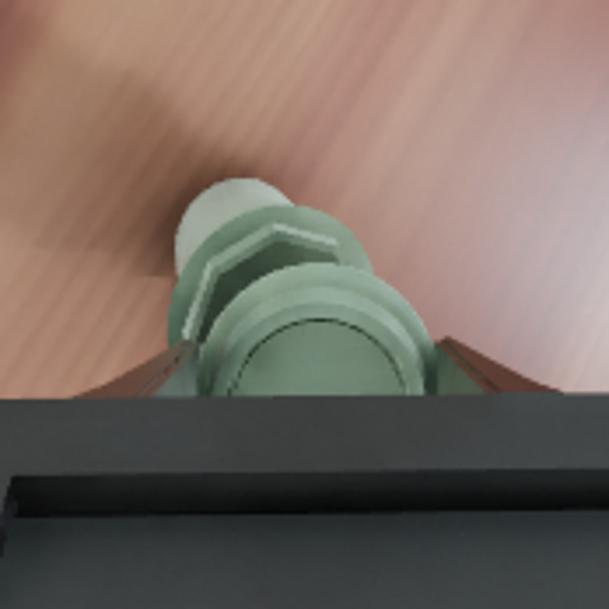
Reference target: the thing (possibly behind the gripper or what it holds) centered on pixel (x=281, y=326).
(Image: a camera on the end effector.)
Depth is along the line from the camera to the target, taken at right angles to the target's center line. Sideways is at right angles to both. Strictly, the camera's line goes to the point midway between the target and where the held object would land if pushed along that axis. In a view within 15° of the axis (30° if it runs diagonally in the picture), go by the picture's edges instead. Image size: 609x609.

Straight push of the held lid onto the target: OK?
Not yet. Tilt the held lid's rear end 14° right and 7° to the far side, pivoting on its leading end. Shift the held lid 3.5 mm to the near side. Then guide it straight on.
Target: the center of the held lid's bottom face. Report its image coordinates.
[318, 386]
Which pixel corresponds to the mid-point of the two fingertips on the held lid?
[312, 363]
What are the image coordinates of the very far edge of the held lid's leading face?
[372, 498]
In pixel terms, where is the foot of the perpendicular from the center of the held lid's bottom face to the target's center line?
[303, 369]
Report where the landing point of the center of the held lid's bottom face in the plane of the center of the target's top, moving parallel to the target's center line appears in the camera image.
[294, 342]
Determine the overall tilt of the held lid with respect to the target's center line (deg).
15°
